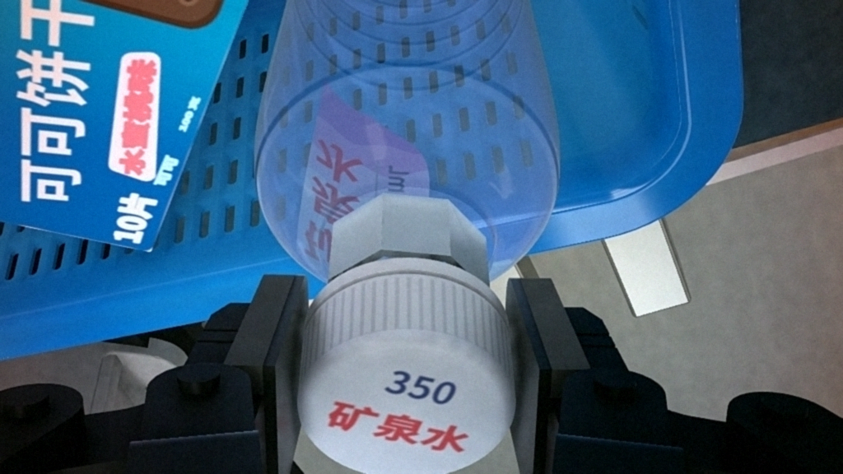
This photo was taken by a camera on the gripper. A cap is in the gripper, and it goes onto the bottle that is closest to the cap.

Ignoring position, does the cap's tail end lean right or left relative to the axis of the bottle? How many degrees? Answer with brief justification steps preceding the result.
Leading end at (406, 334)
10 mm back along its center line: (406, 380)
If it were straight, that would be at (406, 383)
The difference has a component of 0.2 px right
At about 6.53 px/mm, that's 0.2 / 6.53 = 0.0 mm
Its tail end leans asin(0.0 / 10) = 0° that way
=> 0 degrees
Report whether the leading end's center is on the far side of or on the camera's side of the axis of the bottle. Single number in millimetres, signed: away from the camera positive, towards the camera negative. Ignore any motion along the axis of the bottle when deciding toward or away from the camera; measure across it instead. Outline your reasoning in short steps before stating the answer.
Leading end at (406, 334), bottle at (406, 310)
Gap along the axis ≈ 2.2 mm
Pushed straight on, it lands at (406, 323)
Its miss has a component of 13.9 px away from the camera
Scale that way ≈ 4.19 px/mm
Offset = 13.9 / 4.19 = 3.3 mm
=> 3.3
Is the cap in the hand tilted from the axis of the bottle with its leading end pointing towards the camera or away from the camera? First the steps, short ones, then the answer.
Leading end at (406, 334)
10 mm back along its center line: (406, 380)
If it were straight, that would be at (406, 383)
The difference has a component of 2.5 px towards the camera
At about 4.12 px/mm, that's 2.5 / 4.12 = 0.6 mm
Its tail end leans asin(0.6 / 10) = 3° that way, so its leading end points away from the camera
=> away
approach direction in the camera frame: [-0.01, -0.68, 0.74]
